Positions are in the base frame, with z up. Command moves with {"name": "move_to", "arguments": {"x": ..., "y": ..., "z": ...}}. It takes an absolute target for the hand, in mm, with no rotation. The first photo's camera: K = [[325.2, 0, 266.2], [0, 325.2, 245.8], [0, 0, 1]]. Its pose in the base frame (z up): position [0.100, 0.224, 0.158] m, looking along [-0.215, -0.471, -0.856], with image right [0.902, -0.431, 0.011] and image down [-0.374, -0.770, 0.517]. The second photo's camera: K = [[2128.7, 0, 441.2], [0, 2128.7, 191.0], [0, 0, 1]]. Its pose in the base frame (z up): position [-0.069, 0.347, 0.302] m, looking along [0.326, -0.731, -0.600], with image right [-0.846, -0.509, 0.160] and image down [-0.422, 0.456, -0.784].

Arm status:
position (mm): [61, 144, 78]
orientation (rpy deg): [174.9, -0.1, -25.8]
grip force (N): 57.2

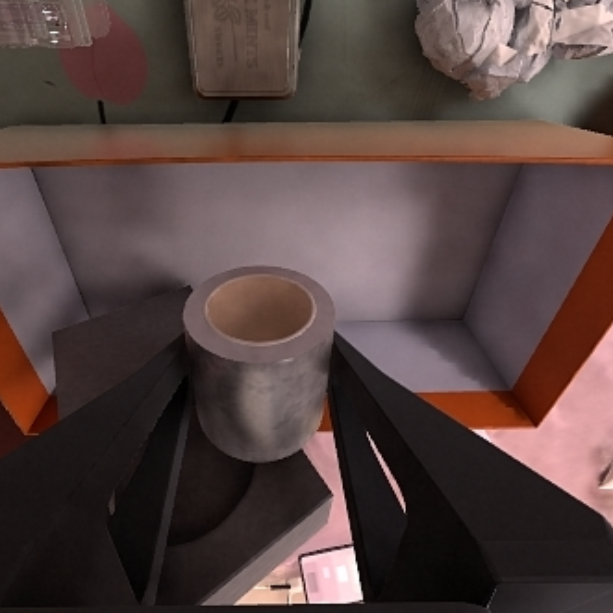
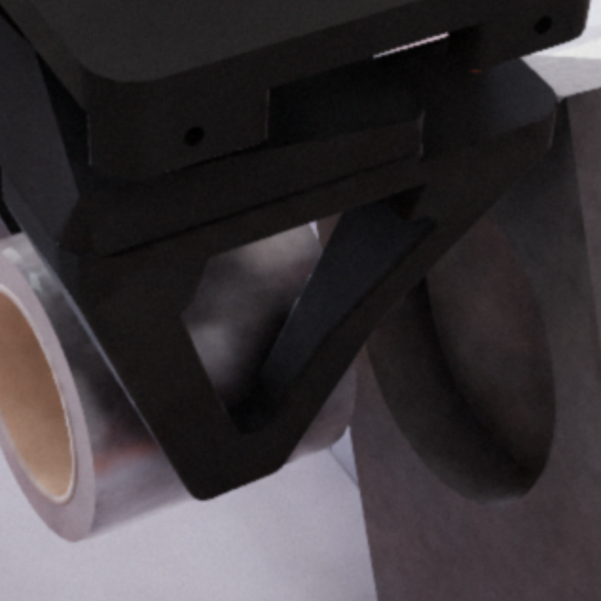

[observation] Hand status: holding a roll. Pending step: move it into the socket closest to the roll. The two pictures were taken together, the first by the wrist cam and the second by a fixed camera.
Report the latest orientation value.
[174.9, -0.1, -25.8]
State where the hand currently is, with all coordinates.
[61, 144, 78]
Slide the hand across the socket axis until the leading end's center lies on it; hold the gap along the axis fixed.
{"name": "move_to", "arguments": {"x": 37, "y": 156, "z": 90}}
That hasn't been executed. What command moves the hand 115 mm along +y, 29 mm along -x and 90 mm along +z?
{"name": "move_to", "arguments": {"x": 32, "y": 259, "z": 168}}
